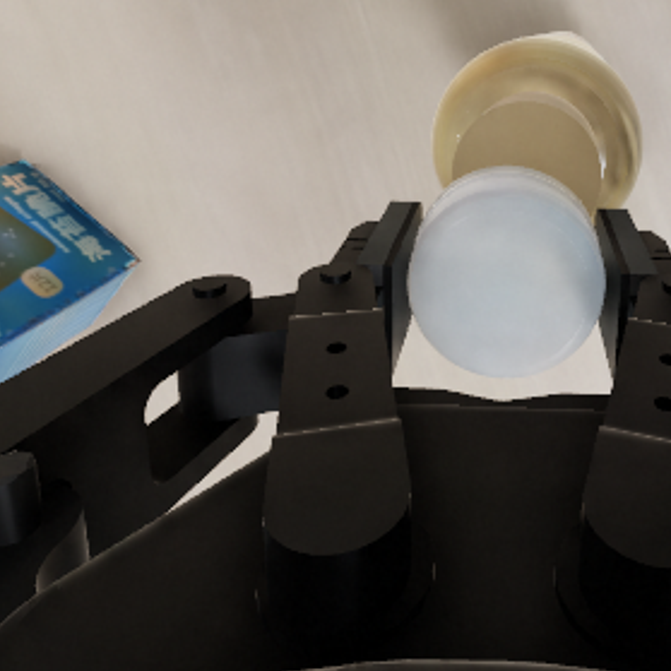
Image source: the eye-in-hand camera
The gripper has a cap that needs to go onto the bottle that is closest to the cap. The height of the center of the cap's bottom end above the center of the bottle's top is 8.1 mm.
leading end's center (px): (507, 254)
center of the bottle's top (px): (526, 176)
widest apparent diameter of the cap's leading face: 182 px
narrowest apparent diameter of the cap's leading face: 174 px
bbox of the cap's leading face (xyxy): [415, 165, 597, 339]
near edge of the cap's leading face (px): (533, 168)
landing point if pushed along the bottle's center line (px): (510, 243)
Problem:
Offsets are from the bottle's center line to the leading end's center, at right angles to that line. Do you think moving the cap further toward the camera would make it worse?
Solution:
No
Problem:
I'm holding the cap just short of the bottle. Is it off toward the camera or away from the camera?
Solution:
It's off away from the camera.
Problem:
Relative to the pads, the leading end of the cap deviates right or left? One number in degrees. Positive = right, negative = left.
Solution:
-0.4
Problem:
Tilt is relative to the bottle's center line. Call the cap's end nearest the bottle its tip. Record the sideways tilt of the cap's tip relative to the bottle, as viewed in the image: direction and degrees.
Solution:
Left, 5.2°
